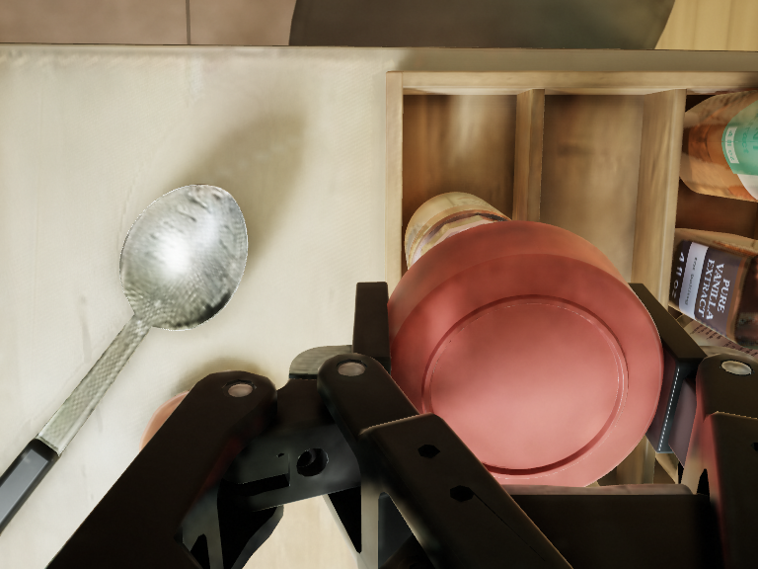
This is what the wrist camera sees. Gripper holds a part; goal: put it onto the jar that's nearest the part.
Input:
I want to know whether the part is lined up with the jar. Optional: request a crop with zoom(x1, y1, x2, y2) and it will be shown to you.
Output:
zoom(308, 110, 758, 560)
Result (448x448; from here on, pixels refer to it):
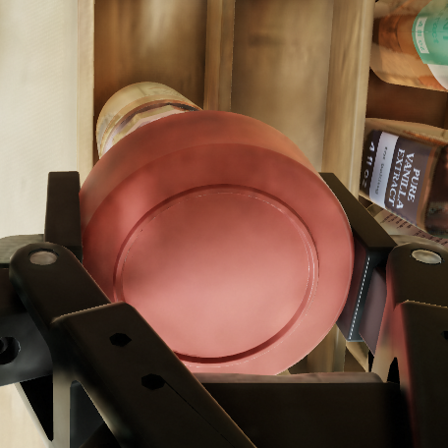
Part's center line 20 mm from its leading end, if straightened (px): [215, 262]
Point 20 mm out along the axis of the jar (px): [182, 188]
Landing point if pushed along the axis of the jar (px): [149, 153]

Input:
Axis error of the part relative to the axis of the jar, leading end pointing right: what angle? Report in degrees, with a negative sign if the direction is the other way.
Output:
-1
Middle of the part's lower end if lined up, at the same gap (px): [239, 272]
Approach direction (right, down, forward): [0.01, -0.20, 0.98]
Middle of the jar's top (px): [174, 177]
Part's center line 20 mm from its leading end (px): [216, 279]

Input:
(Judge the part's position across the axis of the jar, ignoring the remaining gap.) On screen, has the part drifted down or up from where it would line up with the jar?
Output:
Up

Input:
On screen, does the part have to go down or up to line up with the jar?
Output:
Down

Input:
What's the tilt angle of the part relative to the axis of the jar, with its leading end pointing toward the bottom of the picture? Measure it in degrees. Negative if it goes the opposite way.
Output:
-10

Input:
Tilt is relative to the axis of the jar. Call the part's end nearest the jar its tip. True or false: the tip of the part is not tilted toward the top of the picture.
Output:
False
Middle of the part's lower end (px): [198, 233]
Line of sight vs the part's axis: 28°
